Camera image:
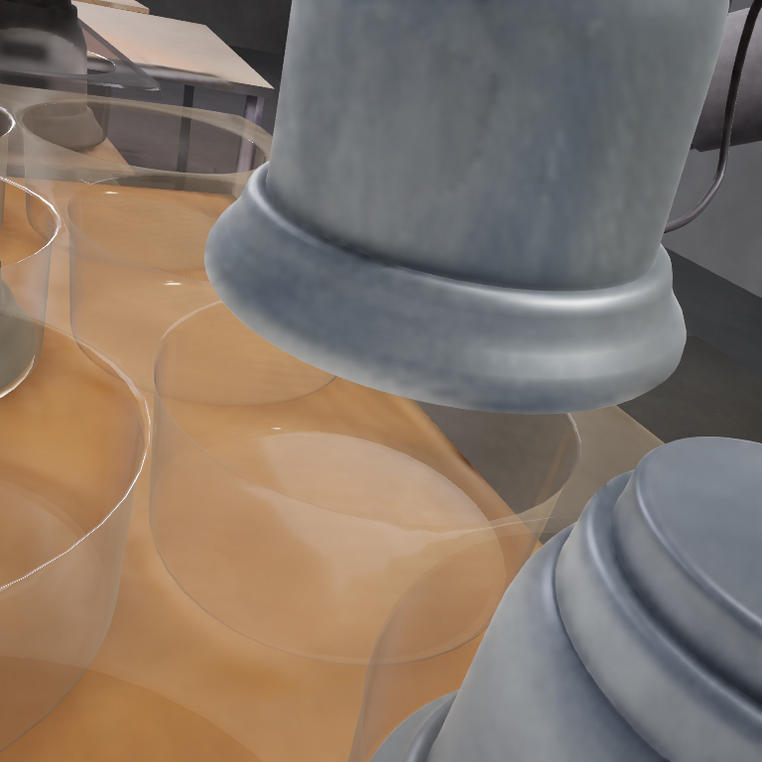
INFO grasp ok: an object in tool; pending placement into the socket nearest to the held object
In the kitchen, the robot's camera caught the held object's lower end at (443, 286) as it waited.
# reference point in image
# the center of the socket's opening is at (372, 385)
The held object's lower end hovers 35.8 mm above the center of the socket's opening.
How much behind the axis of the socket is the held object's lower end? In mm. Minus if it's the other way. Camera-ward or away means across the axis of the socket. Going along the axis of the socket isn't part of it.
-19.9
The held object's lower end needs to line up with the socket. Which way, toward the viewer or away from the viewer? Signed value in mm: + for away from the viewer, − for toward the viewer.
19.9
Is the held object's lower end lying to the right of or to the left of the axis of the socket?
right
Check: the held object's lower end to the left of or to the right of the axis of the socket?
right
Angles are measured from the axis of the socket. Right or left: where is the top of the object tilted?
left
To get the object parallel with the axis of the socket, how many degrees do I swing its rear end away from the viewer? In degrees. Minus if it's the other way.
3
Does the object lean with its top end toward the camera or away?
toward
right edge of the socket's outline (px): (578, 439)
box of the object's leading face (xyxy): [205, 204, 678, 417]
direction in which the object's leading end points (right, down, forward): [-0.16, 0.85, 0.50]
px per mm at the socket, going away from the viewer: 2.0
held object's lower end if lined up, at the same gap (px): (407, 244)
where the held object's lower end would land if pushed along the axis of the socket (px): (401, 437)
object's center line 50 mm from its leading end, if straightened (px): (519, 13)
